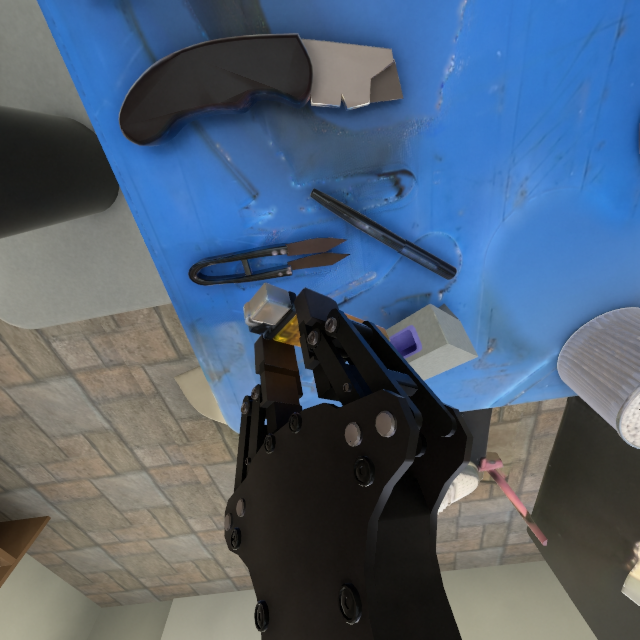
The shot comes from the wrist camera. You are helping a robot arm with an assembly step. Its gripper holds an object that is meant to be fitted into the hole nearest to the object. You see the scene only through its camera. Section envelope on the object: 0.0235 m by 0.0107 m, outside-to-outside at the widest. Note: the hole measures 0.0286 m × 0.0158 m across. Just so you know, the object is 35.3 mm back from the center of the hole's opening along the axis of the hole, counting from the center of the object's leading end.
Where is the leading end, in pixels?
(374,345)
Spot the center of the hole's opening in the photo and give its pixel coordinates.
(396,348)
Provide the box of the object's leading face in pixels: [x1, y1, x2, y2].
[357, 327, 392, 363]
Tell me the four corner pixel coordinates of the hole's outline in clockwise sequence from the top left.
(376,347), (409,328), (418,349), (383,366)
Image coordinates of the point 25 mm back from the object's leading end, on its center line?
(344,336)
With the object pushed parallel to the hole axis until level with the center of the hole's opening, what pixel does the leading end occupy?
(406,355)
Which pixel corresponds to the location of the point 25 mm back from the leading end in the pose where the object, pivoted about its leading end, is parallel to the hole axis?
(345,336)
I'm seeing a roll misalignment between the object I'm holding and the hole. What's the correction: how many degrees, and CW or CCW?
6.3° CW
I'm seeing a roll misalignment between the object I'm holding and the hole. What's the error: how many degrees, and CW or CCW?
6.3° CCW
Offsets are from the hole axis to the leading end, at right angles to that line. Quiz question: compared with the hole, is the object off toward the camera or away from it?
Toward it
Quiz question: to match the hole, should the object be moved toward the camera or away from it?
Away from it
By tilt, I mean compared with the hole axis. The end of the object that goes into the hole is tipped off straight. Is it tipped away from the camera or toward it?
toward
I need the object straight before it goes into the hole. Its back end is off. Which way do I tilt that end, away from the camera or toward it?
Toward the camera.
